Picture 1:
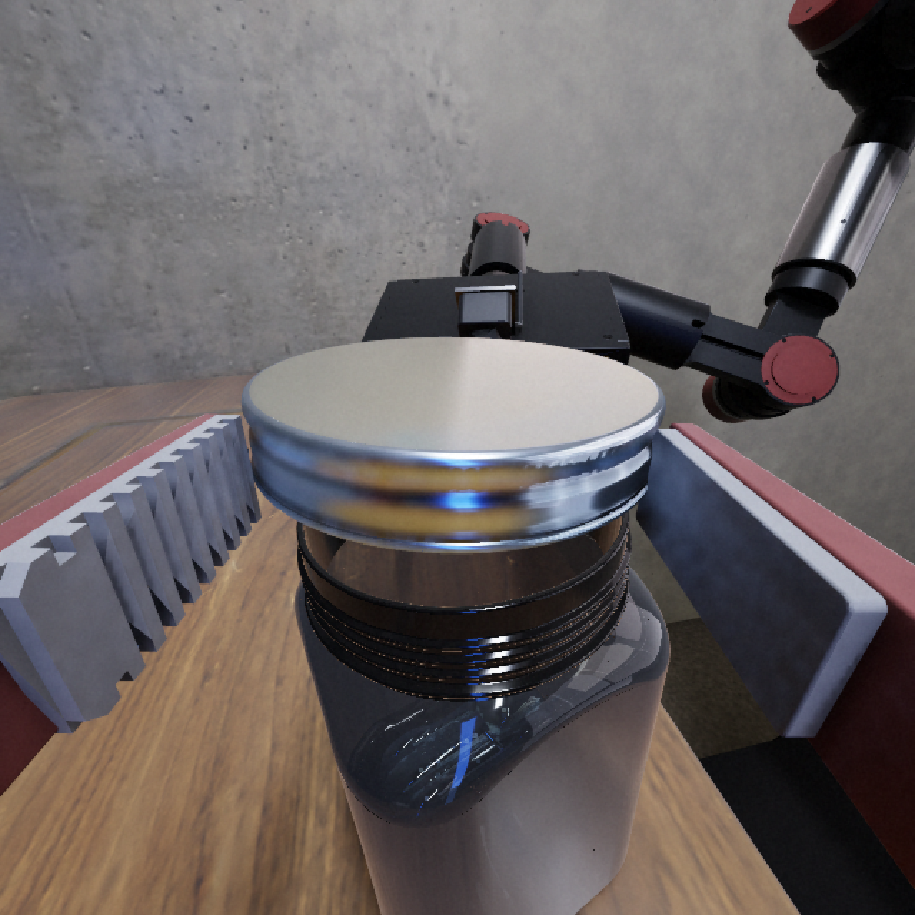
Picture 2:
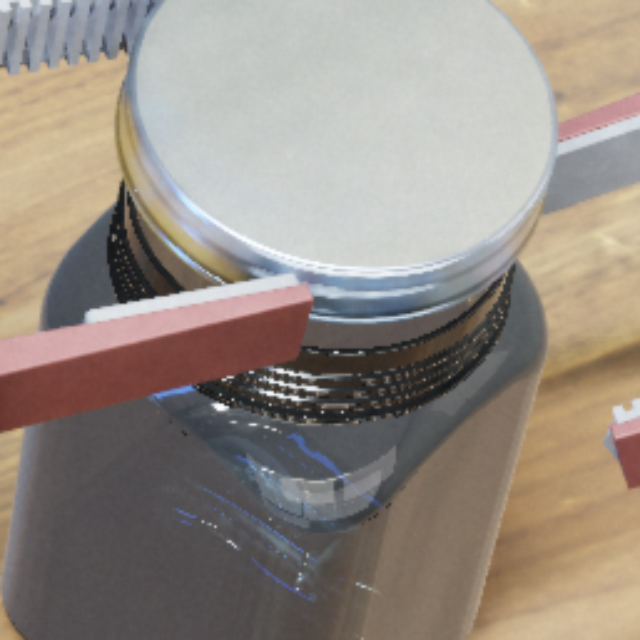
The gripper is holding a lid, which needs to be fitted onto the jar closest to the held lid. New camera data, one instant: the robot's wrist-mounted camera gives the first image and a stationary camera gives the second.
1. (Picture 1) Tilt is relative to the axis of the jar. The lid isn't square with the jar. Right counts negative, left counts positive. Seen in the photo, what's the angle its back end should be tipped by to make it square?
4°
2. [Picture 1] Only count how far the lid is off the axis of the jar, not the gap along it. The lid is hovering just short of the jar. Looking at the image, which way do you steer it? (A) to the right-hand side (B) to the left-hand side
A
